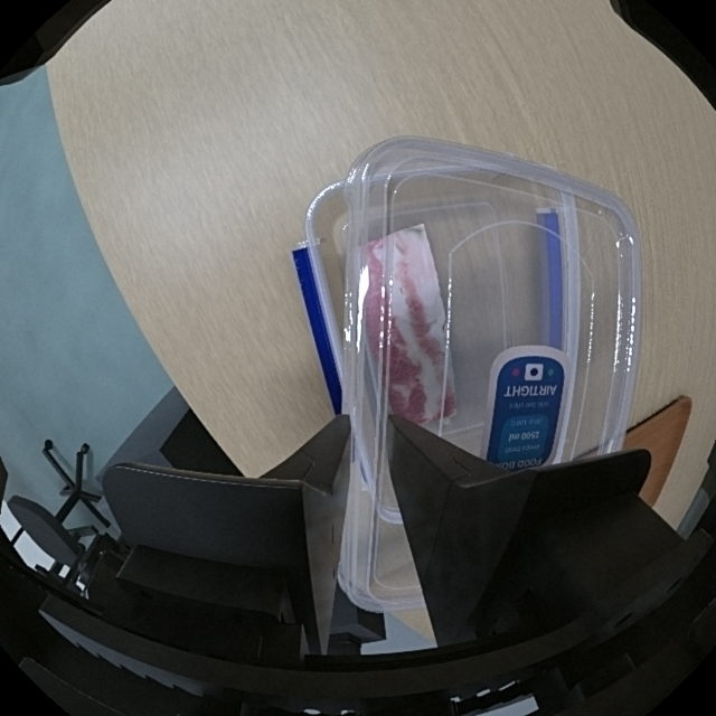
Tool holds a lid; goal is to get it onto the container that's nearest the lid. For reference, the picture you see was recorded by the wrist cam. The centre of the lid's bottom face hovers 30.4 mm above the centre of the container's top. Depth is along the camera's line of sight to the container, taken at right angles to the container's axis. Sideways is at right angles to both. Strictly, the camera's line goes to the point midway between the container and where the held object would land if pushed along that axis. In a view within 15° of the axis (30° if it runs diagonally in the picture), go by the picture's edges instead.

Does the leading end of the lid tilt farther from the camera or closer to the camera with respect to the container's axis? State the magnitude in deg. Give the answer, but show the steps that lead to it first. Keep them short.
Leading end at [508, 408]
10 mm back along its center line: [520, 415]
If it were straight, that would be at [519, 420]
The difference has a component of 2.7 px closer to the camera
At about 1.7 px/mm, that's 2.7 / 1.7 = 1.6 mm
Its tail end leans asin(1.6 / 10) = 9° that way, so its leading end points farther from the camera
Answer: 9° farther
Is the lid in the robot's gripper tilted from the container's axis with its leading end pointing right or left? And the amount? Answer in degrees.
11° left
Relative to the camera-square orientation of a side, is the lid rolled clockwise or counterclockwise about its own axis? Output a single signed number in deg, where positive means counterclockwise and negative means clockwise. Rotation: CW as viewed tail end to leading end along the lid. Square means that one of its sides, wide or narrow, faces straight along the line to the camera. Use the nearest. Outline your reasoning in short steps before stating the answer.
Across its leading end, its midline runs from [467, 584] to [512, 166]
Square to the camera, that would run from [387, 582] to [589, 211]
So it's rolled about 26° counterclockwise
Answer: 26
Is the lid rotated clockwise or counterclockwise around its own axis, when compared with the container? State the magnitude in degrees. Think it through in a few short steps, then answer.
Across its leading end, its midline runs from [467, 584] to [512, 166]
Matched to the container, that would run from [508, 571] to [459, 160]
So it's rolled about 14° clockwise
Answer: 14° clockwise
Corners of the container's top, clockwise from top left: [296, 190], [570, 164], [556, 479], [380, 528]
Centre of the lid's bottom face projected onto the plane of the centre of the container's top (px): [482, 377]
